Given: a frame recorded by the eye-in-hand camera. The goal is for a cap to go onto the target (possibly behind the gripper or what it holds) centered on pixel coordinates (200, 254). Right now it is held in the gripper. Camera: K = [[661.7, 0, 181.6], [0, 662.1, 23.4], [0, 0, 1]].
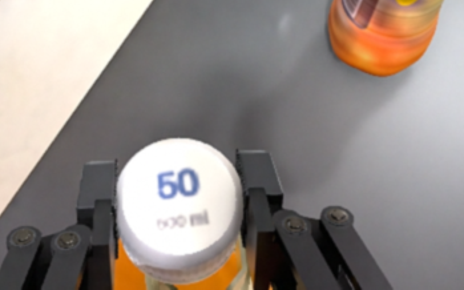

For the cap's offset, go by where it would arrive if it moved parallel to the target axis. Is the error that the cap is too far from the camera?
Yes
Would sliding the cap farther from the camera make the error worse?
Yes
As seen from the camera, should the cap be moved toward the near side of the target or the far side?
near
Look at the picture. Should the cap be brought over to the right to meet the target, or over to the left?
right
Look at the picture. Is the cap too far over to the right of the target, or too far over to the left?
left
